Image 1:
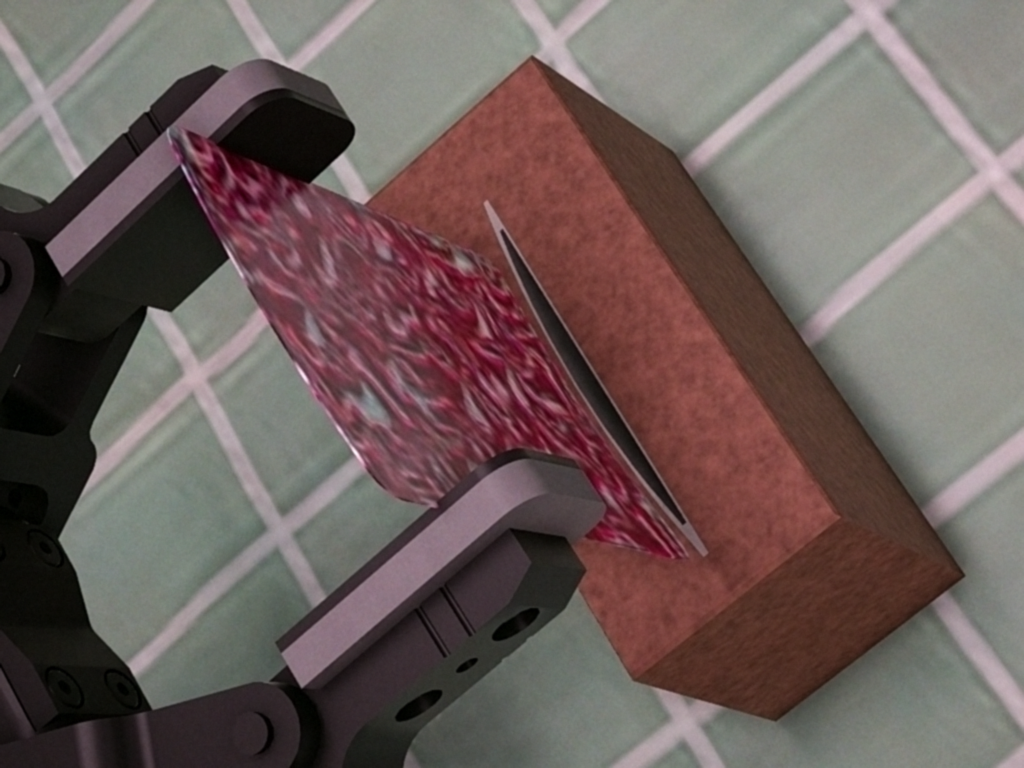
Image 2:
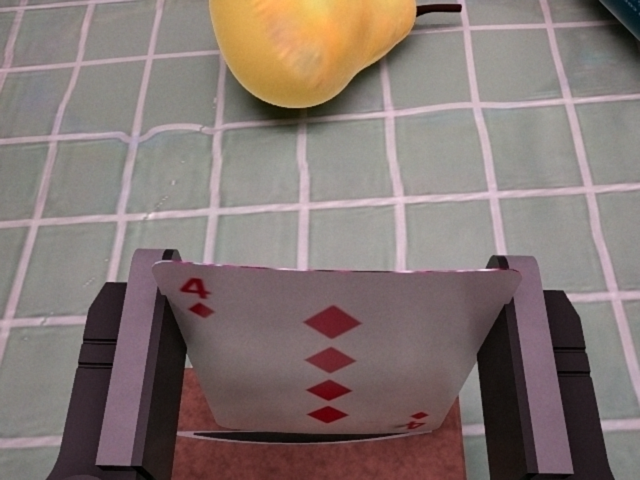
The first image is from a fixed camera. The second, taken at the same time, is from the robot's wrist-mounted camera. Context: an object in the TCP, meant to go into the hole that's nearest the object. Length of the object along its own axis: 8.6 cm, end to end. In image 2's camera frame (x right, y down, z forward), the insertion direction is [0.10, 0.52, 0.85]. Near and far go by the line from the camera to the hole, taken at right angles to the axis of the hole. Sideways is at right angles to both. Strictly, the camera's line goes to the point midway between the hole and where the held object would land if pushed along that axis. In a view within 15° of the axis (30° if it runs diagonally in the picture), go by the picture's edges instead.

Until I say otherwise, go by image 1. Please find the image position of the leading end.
x=587, y=409
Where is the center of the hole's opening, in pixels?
x=583, y=376
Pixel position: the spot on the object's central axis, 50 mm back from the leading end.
x=419, y=354
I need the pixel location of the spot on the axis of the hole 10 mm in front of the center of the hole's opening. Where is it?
x=550, y=360
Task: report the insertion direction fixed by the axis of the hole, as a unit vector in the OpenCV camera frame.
[0.50, 0.23, 0.83]
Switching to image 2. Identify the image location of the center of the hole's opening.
x=299, y=437
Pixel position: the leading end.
x=328, y=431
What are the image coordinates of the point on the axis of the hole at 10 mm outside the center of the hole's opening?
x=294, y=426
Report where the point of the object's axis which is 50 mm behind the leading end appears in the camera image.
x=332, y=358
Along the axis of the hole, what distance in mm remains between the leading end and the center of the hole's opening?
6.3 mm
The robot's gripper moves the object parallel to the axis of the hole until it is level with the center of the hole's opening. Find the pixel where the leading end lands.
x=330, y=437
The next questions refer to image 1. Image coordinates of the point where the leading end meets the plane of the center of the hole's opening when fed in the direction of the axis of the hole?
x=608, y=419
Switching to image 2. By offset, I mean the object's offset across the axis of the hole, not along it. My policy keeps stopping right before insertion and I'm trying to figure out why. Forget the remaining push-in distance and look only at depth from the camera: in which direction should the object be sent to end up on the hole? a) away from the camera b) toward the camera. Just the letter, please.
a
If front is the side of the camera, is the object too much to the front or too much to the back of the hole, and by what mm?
Too much to the front, 3.3 mm.
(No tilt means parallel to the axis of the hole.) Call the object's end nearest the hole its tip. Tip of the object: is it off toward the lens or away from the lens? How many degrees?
Away from the lens, 2°
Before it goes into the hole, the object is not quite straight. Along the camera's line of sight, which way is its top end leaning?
Toward the camera
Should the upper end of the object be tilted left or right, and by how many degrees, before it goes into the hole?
Left, 6 degrees
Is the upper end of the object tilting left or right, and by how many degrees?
Right, 6 degrees
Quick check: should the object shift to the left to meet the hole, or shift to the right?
It should shift to the left.
